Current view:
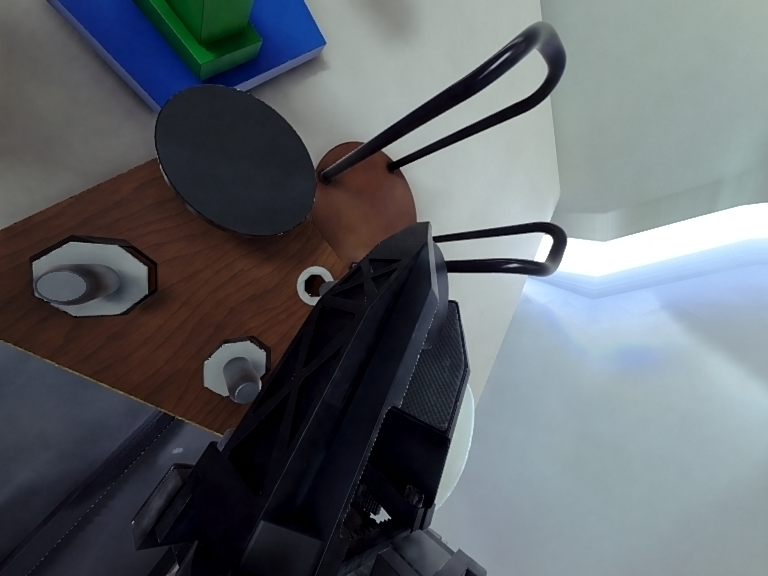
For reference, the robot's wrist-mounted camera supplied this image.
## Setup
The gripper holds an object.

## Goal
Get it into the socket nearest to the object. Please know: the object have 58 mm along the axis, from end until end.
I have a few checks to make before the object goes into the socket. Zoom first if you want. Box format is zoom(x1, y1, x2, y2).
zoom(270, 230, 370, 330)
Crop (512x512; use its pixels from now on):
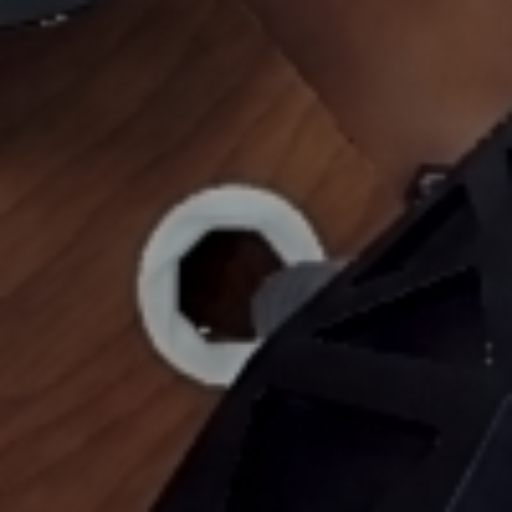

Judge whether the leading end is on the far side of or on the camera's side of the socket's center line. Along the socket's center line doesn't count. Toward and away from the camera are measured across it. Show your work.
Leading end at (279, 309), socket at (238, 286)
Gap along the axis ≈ 3.9 mm
Pushed straight in, it lands at (261, 307)
Its miss has a component of 25.7 px away from the camera
Scale that way ≈ 9.16 px/mm
Offset = 25.7 / 9.16 = 2.8 mm
So: far side

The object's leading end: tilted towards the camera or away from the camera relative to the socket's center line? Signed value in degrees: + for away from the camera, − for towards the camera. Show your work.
Leading end at (279, 309)
10 mm back along its center line: (350, 312)
If it were straight, that would be at (329, 316)
The difference has a component of 21.9 px away from the camera
At about 9.3 px/mm, that's 21.9 / 9.3 = 2.4 mm
Its rear end leans asin(2.4 / 10) = 14° that way, so its leading end points towards the camera
So: -14

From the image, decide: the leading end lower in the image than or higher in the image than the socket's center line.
lower
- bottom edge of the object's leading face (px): (275, 350)
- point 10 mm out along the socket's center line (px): (285, 292)
